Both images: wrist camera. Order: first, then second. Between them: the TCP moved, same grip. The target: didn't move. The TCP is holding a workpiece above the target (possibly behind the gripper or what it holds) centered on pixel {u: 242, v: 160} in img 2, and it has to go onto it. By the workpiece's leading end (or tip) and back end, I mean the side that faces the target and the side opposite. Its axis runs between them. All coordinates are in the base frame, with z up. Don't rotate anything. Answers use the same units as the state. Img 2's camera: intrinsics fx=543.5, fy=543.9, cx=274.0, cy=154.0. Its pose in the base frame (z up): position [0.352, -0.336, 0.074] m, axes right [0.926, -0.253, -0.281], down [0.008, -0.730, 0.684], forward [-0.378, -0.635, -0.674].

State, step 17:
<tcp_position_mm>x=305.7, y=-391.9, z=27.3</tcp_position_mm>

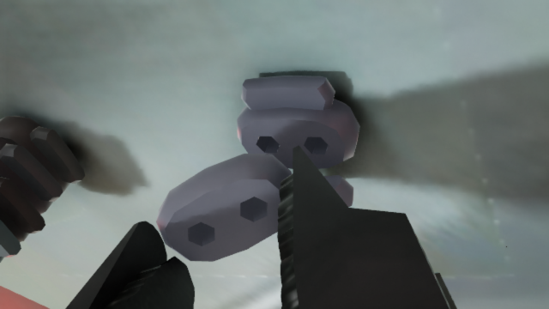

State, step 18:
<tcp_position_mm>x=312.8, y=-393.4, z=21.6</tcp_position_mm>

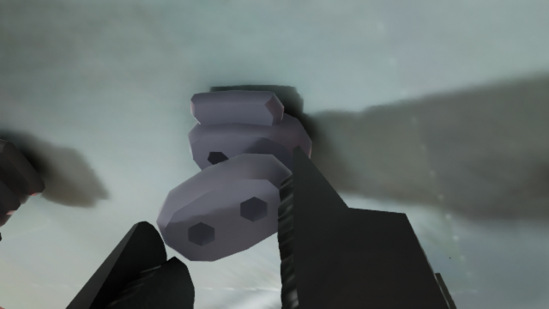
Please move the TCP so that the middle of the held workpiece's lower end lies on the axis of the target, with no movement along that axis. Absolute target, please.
x=312.2, y=-393.9, z=21.6

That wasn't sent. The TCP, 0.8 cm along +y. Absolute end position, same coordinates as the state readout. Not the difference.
x=312.8, y=-385.4, z=21.6
